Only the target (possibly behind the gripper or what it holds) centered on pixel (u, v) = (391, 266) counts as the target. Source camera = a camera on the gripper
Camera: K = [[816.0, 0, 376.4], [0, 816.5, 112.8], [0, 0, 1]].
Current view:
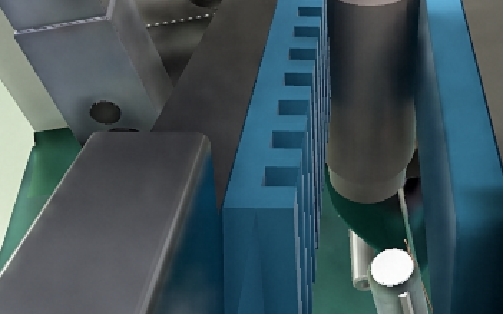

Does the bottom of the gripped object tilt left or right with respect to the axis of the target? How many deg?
Left, 9°
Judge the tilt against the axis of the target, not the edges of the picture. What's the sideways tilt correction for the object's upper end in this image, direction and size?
Left, 9°
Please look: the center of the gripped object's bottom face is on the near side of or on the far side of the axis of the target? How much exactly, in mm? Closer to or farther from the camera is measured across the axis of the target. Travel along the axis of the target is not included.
Near side, 0.3 mm
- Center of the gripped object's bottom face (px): (367, 173)
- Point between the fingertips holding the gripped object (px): (369, 6)
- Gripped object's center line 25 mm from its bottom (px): (368, 11)
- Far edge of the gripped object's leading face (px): (360, 145)
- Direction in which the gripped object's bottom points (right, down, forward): [-0.01, 0.70, 0.71]
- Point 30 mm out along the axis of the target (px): (354, 118)
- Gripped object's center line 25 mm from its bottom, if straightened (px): (326, 13)
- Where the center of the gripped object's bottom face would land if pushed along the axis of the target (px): (391, 268)
